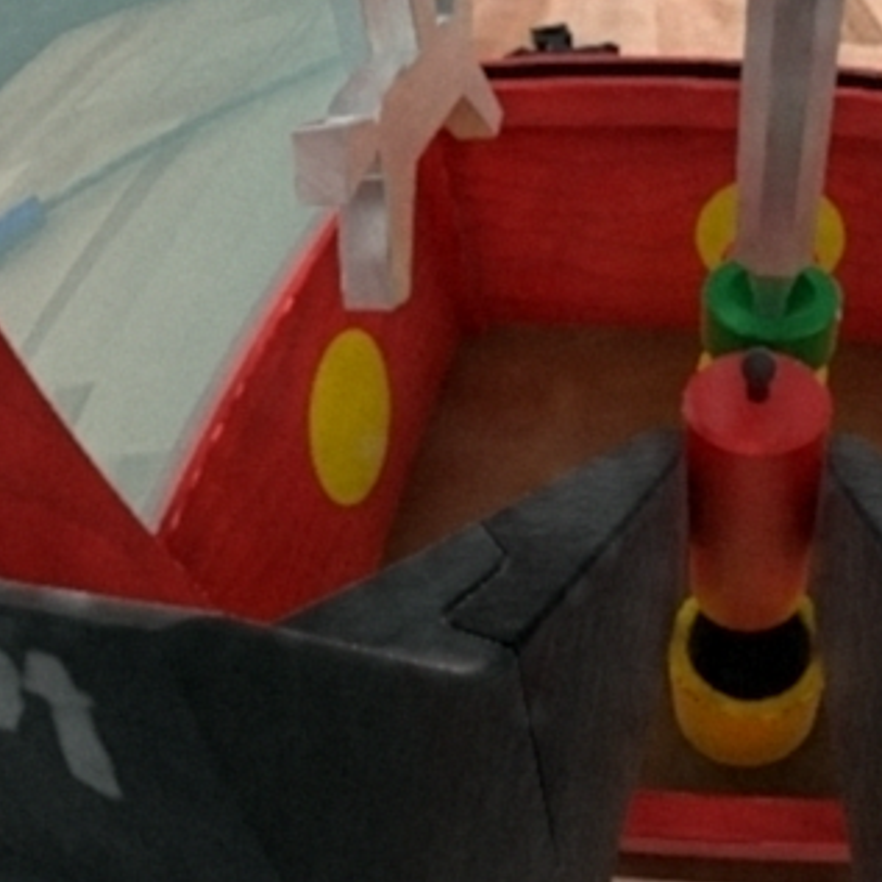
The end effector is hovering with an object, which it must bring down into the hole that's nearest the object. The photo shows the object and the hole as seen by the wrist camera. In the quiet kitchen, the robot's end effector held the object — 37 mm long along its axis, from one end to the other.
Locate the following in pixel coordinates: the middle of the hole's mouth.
(749, 643)

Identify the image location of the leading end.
(748, 584)

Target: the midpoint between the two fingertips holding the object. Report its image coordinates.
(752, 480)

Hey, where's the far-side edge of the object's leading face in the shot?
(751, 539)

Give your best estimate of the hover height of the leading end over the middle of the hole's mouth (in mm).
3.2 mm

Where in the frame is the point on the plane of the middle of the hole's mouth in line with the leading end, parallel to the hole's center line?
(747, 597)

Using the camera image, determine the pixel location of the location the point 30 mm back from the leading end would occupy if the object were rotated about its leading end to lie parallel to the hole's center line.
(759, 422)

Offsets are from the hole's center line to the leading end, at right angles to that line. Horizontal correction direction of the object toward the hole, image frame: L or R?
R

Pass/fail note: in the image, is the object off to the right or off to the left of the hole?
Off to the left

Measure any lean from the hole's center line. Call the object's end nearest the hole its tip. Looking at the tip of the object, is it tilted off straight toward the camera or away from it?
Toward

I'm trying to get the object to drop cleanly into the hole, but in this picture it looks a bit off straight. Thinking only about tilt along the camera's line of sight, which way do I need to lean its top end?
Toward the camera

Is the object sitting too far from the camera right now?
Yes

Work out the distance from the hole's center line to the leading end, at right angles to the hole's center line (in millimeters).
6.6 mm
